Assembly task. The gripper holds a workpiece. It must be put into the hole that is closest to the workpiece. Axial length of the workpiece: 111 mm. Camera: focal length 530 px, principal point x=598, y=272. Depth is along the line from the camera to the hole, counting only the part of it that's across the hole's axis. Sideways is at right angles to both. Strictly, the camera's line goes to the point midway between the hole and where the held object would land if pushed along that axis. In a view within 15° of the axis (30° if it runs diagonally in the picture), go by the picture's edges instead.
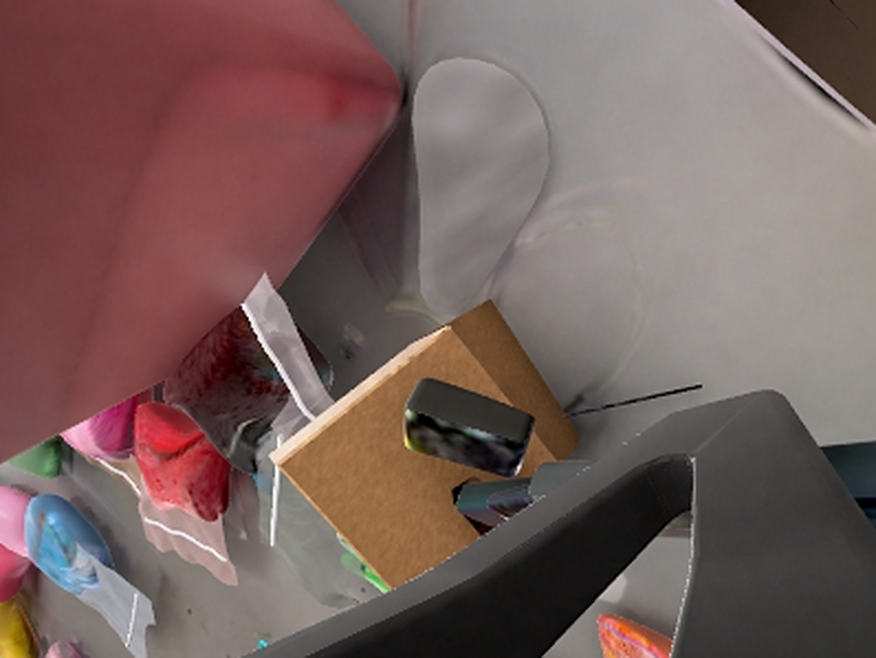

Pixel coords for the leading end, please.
x=484, y=507
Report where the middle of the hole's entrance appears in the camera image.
x=483, y=510
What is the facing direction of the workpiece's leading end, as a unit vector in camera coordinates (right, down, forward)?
[-0.66, 0.31, 0.68]
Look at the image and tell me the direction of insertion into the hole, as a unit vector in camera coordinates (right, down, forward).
[-0.54, 0.23, 0.81]
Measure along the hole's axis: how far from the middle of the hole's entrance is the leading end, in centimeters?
0.1 cm
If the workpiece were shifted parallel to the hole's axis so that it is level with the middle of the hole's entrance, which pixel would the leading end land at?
x=482, y=507
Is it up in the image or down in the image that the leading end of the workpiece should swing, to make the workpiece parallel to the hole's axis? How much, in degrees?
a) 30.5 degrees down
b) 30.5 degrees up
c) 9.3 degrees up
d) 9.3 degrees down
c
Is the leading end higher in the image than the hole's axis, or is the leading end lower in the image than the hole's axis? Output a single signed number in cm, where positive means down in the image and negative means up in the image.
-0.1
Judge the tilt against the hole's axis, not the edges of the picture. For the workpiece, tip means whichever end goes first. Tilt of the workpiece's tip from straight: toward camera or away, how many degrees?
Toward, 6.0°
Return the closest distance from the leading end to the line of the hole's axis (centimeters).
0.1 cm
